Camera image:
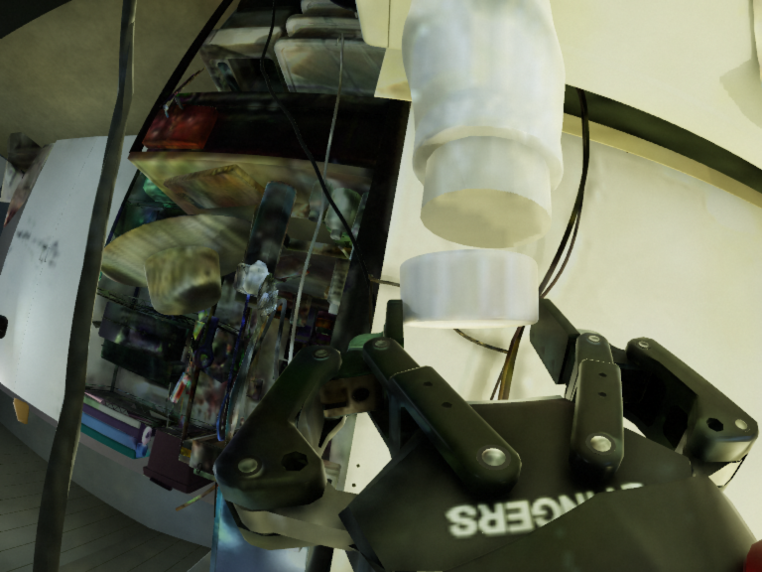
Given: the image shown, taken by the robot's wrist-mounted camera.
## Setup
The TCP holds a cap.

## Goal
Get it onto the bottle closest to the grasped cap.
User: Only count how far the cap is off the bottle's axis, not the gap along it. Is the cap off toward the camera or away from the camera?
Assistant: away from the camera
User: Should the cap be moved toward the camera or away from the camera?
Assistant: toward the camera
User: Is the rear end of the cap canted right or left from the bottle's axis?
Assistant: Right
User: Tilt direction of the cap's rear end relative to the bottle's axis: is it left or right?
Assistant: Right
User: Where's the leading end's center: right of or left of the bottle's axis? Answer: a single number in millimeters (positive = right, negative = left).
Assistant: -6.4
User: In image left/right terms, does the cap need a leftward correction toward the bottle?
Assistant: No
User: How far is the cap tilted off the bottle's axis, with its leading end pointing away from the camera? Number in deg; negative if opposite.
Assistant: -7
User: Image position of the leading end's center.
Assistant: (468, 265)
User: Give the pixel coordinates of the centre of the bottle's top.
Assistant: (485, 223)
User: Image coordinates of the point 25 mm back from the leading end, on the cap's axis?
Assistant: (469, 321)
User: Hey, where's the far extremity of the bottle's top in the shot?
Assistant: (483, 248)
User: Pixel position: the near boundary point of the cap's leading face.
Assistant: (469, 247)
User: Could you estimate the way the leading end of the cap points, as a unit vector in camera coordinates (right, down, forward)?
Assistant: [0.01, -0.99, 0.16]
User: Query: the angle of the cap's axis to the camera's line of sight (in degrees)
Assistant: 78°
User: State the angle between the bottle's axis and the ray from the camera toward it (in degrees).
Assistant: 64°
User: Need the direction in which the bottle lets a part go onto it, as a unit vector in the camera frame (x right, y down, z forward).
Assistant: [0.15, -0.95, 0.26]
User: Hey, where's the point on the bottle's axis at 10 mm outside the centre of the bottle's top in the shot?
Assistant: (484, 245)
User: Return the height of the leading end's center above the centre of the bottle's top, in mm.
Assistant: 13.2 mm
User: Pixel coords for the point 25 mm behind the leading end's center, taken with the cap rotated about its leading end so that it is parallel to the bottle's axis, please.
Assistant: (463, 320)
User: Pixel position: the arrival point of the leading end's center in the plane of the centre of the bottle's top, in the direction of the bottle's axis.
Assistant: (470, 238)
